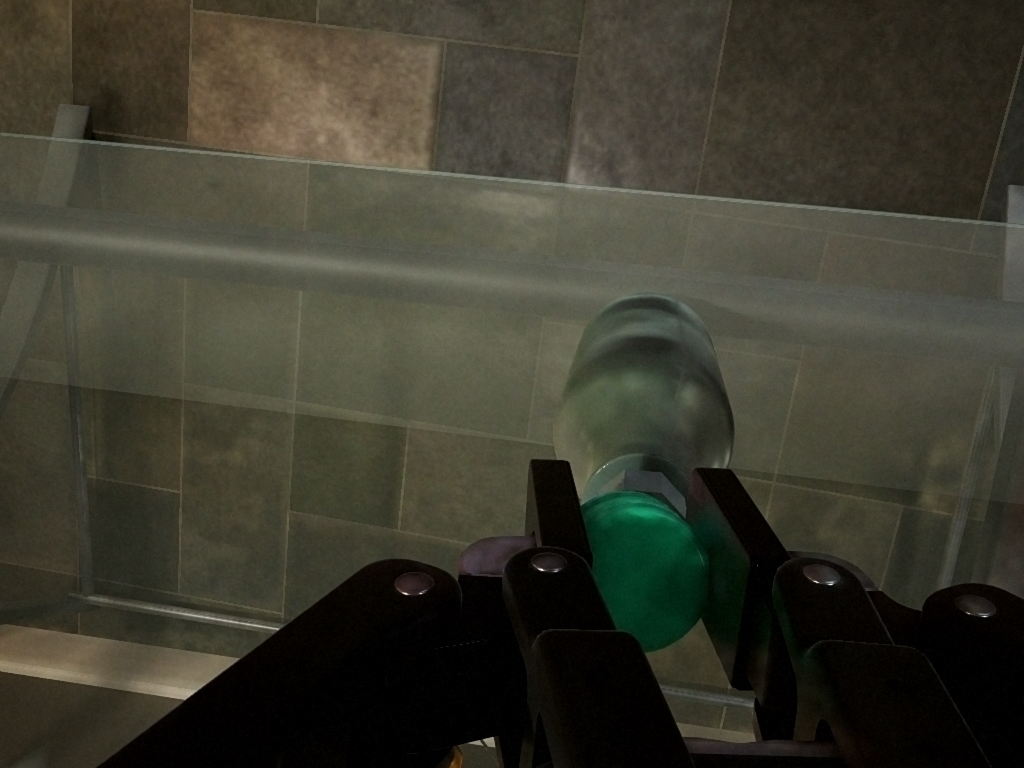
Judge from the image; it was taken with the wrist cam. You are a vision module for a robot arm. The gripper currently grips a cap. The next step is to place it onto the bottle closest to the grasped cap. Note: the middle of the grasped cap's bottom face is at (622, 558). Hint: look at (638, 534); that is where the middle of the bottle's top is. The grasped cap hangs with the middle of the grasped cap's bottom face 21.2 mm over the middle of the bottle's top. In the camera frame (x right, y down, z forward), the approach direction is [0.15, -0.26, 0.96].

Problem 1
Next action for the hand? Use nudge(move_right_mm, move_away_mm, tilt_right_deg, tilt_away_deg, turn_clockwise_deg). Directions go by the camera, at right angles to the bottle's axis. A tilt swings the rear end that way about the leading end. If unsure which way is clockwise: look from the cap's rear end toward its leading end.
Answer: nudge(3.0, 4.5, -12, 11, 0)
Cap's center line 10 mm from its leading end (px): (633, 573)
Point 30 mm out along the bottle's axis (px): (636, 604)
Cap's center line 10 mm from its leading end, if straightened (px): (620, 583)
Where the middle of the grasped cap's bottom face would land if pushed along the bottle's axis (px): (625, 513)
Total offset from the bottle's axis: 5.4 mm
